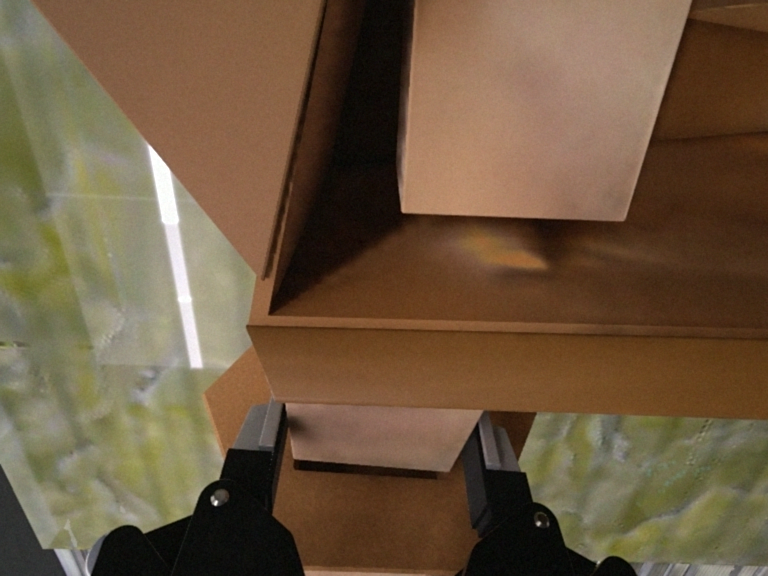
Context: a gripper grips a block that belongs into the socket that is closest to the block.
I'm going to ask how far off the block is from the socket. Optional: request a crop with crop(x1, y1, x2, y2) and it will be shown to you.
crop(230, 250, 550, 570)
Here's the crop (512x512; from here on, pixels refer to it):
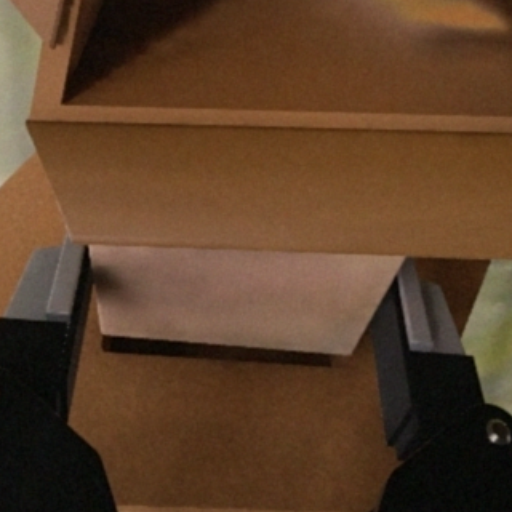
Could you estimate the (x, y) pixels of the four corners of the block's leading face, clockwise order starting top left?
[132, 123], [336, 140], [351, 356], [100, 340]
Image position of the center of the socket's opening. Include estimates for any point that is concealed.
[229, 245]
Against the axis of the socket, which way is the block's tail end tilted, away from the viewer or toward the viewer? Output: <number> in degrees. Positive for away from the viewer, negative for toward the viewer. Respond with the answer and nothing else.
-3
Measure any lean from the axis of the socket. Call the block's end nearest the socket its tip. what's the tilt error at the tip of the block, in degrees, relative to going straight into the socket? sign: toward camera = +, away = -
-3°
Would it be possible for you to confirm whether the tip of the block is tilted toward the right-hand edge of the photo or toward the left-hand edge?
It is tilted toward the left-hand edge.
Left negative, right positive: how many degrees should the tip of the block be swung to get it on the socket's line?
2°
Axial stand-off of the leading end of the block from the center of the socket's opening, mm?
8.5 mm
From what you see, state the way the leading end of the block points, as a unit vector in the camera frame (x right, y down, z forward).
[-0.11, 0.63, 0.77]
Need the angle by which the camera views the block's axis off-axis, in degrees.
27
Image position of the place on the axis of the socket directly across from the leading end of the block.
[231, 228]
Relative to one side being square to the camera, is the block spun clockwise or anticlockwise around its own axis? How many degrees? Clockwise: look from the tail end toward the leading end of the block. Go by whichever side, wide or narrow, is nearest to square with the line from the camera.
9° anticlockwise
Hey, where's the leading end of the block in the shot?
[231, 229]
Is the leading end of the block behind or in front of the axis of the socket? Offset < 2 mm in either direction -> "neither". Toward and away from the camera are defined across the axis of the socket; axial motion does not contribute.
neither
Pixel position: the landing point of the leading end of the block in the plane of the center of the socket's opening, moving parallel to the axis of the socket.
[229, 245]
